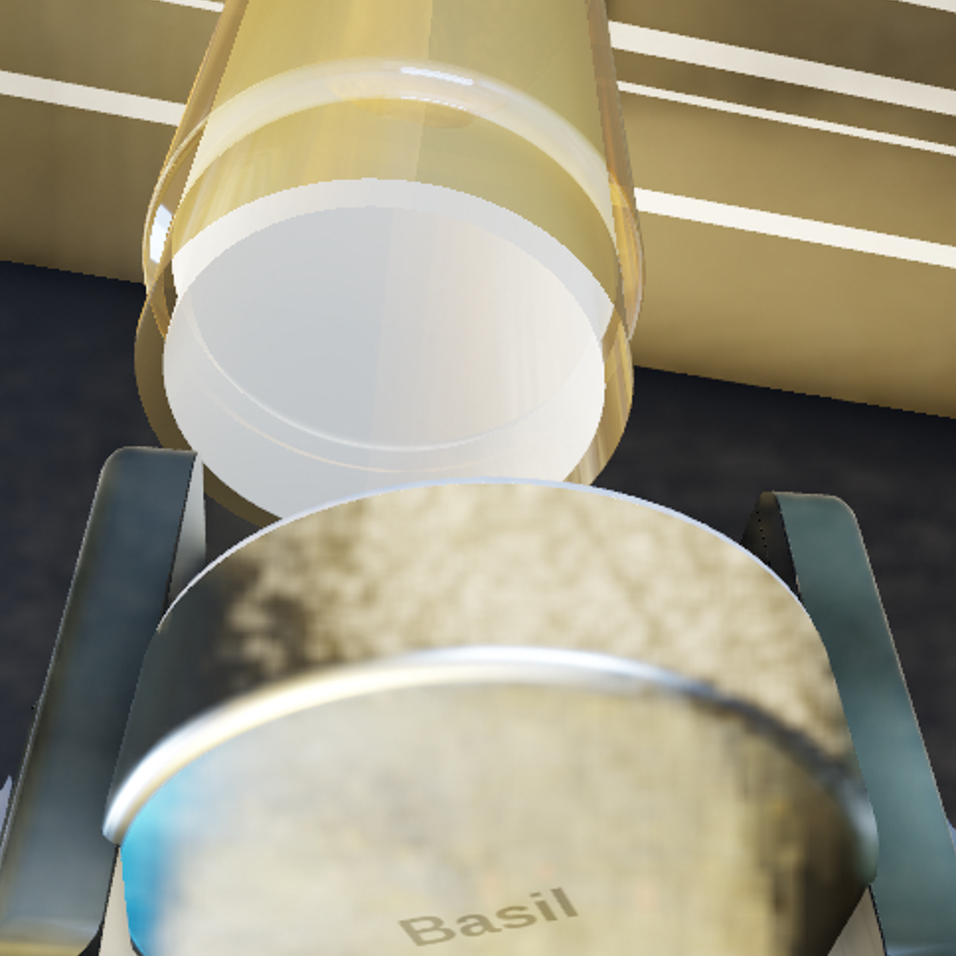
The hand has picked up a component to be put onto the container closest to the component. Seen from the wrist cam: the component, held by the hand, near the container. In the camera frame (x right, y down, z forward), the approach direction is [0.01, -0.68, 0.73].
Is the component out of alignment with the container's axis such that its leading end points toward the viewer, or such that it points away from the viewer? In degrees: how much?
away, 3.0 degrees
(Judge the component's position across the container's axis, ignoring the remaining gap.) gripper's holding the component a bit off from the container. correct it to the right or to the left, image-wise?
to the left
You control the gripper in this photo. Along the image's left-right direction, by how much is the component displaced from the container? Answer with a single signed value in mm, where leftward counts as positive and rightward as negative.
-8 mm
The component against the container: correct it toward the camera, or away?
toward the camera
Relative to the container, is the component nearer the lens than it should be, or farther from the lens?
Farther
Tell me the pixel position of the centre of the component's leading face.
(484, 725)
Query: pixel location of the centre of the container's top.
(394, 307)
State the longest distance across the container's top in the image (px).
493 px
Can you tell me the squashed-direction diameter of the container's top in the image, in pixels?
395 px
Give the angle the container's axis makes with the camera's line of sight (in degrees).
37.2 degrees
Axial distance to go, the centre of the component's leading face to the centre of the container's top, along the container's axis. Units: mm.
39 mm
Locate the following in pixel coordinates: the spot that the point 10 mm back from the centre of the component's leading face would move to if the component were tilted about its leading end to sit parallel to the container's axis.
(484, 869)
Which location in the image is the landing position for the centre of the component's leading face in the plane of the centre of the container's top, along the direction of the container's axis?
(486, 350)
